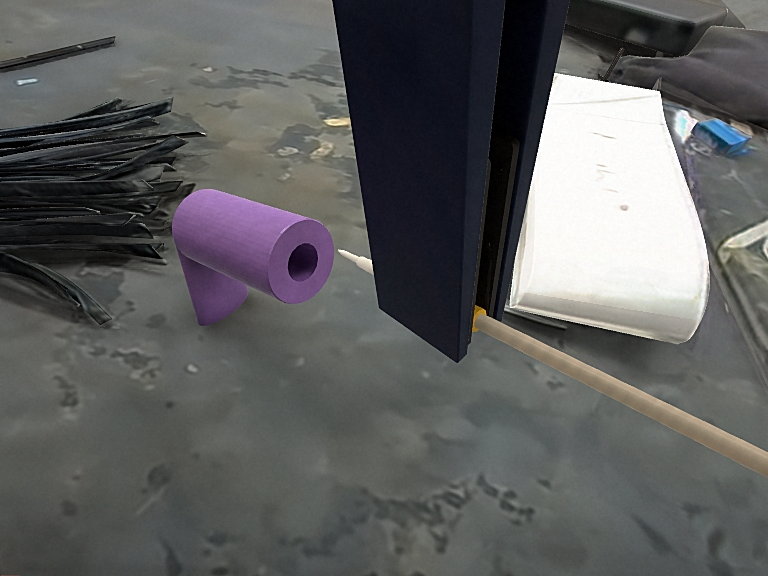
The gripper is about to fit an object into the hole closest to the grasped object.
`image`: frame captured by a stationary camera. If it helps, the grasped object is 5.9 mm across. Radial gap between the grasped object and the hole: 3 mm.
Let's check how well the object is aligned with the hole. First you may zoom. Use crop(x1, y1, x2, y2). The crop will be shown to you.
crop(250, 180, 390, 320)
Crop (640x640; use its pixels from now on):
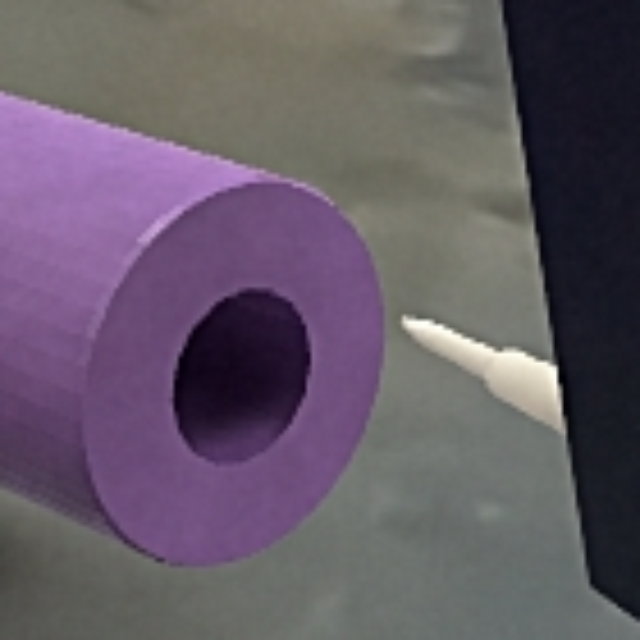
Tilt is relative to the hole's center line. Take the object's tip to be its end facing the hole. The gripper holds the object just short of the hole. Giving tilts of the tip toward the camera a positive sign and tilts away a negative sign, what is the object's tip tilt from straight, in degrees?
-4°
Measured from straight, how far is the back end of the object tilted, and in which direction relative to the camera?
4°, toward the camera
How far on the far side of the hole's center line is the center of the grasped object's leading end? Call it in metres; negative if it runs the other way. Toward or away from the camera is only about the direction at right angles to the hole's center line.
+0.0062
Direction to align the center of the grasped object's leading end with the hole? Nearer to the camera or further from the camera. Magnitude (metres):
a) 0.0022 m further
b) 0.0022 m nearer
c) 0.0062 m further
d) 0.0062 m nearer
d
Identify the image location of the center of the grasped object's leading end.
[404, 322]
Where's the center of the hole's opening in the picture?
[243, 377]
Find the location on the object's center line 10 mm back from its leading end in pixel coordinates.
[505, 372]
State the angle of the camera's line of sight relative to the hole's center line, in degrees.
45 deg
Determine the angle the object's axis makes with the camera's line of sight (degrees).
45 deg
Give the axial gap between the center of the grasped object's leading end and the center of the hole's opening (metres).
0.0060 m
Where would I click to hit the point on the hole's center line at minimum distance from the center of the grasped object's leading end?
[307, 401]
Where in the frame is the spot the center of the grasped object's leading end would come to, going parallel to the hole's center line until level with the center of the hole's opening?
[341, 300]
